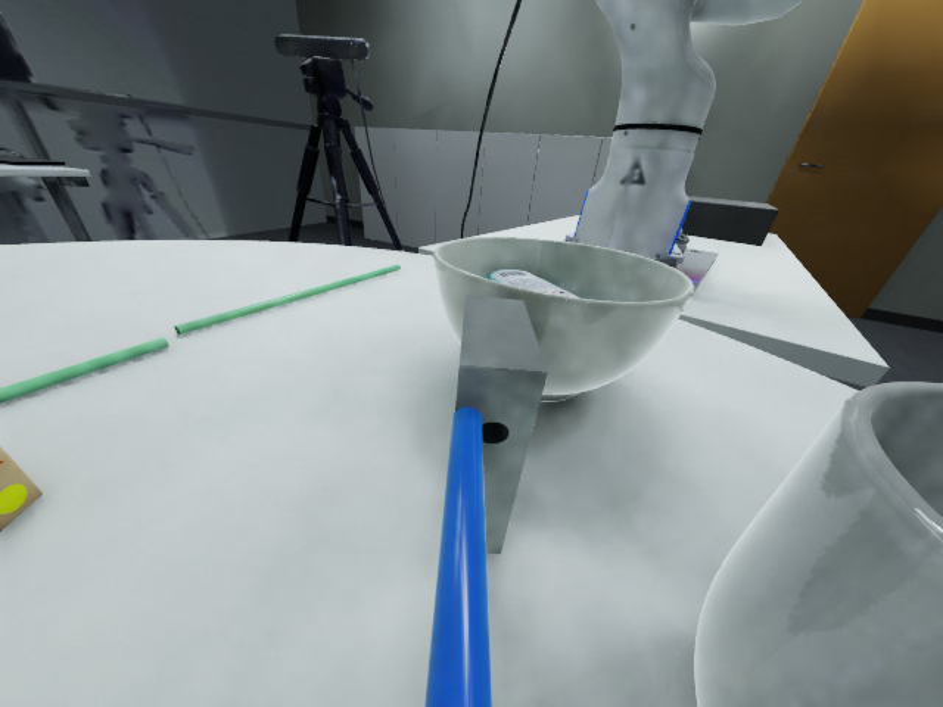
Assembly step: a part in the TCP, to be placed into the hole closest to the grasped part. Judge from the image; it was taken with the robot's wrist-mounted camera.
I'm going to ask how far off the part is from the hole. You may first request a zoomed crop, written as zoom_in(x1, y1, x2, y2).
zoom_in(390, 350, 580, 540)
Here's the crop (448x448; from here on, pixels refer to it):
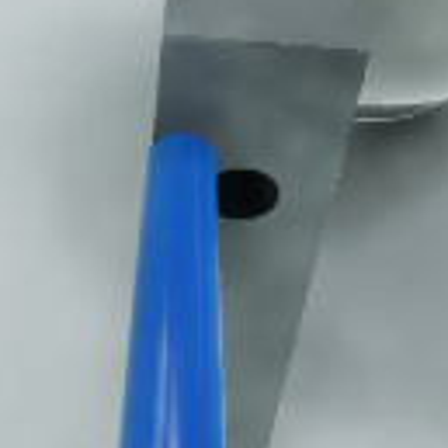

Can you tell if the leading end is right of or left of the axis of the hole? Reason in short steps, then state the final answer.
Leading end at (180, 159), hole at (241, 194)
Gap along the axis ≈ 3.3 mm
Pushed straight in, it lands at (180, 140)
Its miss has a component of 59.6 px left
Scale that way ≈ 8.19 px/mm
Offset = 59.6 / 8.19 = 7.3 mm
=> Left

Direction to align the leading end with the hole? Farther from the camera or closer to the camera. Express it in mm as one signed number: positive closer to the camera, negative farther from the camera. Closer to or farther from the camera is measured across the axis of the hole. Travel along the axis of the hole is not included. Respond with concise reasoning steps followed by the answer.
Leading end at (180, 159), hole at (241, 194)
Gap along the axis ≈ 3.3 mm
Pushed straight in, it lands at (180, 140)
Its miss has a component of 54.9 px closer to the camera
Scale that way ≈ 6.2 px/mm
Offset = 54.9 / 6.2 = 8.9 mm
=> -8.9

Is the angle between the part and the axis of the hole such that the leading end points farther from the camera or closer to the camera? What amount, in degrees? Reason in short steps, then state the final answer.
If it were straight, the part would be seen about 42° from end-on
It's seen about 38° from end-on
Its tail end leans 42 - 38 = 4° closer to the camera, so its leading end points farther from the camera
=> Farther, 4°

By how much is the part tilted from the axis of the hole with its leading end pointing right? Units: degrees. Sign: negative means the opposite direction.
0
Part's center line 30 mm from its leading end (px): (169, 393)
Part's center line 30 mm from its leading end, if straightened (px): (169, 407)
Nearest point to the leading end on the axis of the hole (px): (242, 214)
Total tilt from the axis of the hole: 3°
